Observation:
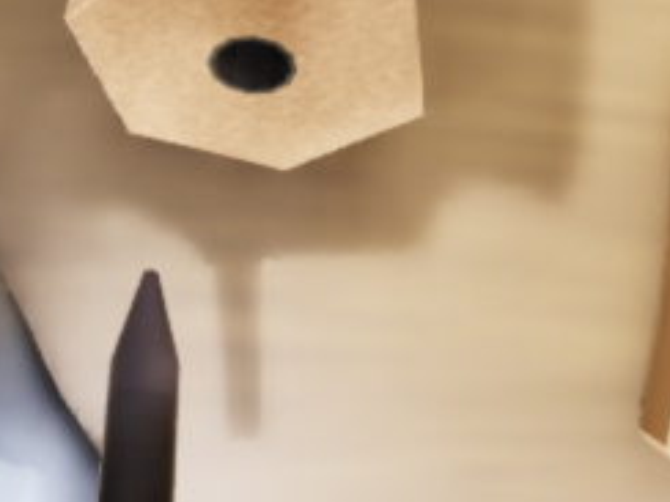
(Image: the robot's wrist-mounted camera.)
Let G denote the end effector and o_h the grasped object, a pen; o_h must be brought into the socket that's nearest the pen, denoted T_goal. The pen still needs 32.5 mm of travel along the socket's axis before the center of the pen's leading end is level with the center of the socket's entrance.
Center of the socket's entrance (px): (252, 66)
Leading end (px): (150, 272)
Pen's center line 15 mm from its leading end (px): (143, 382)
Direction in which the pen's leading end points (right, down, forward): [0.06, -0.95, 0.30]
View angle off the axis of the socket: 49°
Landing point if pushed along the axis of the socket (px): (179, 81)
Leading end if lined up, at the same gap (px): (233, 262)
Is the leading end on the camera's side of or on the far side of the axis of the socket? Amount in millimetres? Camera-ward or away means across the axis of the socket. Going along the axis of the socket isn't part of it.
6 mm to the far side
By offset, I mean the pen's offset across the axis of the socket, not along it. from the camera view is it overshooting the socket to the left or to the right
to the left
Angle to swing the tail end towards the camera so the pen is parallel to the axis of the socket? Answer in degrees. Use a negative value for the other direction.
3
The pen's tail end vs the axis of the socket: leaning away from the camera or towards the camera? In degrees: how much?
3° away
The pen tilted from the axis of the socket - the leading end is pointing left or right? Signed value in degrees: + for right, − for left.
-4
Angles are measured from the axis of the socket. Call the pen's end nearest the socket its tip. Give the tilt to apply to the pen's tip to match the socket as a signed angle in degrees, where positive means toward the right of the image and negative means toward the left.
+4°
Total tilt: 5°
